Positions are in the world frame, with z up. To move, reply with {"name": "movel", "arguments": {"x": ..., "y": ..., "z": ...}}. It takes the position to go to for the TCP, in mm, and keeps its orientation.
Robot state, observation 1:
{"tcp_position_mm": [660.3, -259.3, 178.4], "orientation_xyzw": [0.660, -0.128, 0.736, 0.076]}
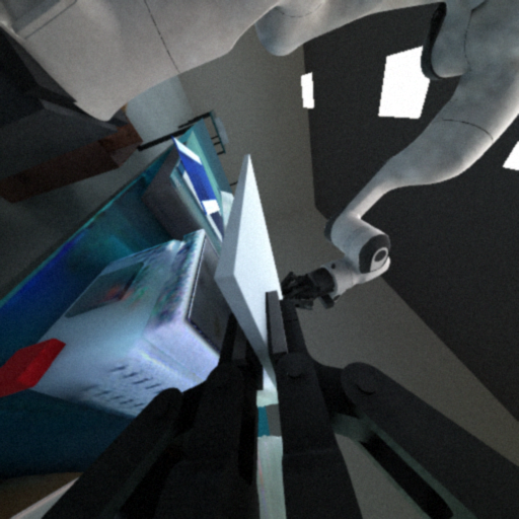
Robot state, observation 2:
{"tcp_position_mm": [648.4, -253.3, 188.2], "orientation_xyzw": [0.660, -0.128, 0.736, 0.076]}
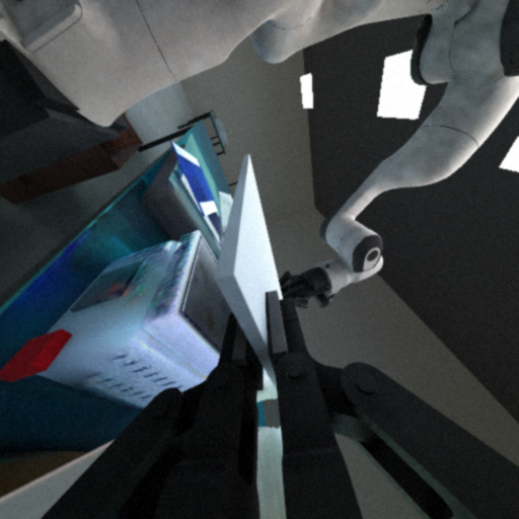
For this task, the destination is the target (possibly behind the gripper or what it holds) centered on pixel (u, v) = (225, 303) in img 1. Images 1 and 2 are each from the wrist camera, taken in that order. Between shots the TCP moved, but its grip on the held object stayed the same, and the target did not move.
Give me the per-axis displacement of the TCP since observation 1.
[-11.9, 6.0, 9.8]
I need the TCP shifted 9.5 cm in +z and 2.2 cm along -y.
{"name": "movel", "arguments": {"x": 648.4, "y": -275.3, "z": 283.2}}
